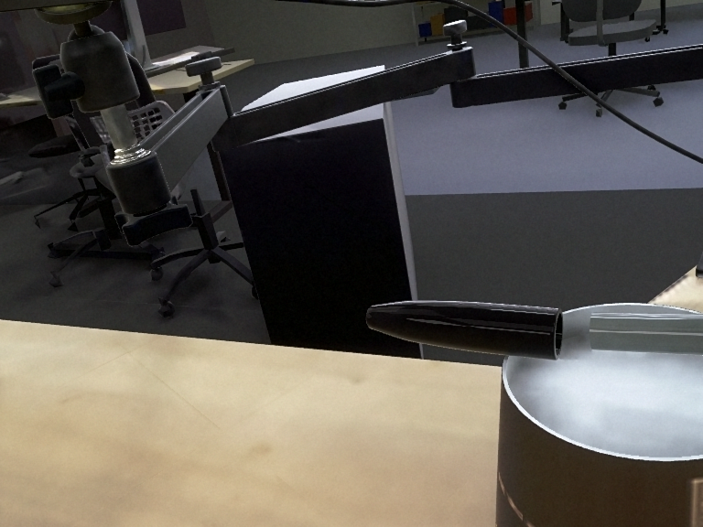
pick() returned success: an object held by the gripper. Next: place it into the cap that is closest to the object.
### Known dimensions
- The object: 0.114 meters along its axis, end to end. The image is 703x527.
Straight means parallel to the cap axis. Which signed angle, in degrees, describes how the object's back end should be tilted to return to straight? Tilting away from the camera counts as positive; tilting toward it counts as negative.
+3.1°

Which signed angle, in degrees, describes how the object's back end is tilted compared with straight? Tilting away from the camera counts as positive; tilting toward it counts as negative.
-3.1°

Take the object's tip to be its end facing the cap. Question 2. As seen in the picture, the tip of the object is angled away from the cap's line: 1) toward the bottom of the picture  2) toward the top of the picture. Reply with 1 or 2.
1

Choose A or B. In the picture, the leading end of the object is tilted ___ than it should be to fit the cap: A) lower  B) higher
A

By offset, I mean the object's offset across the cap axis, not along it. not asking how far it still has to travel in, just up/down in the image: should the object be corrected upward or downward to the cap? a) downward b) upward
a

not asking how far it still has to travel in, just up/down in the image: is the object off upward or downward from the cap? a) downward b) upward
b
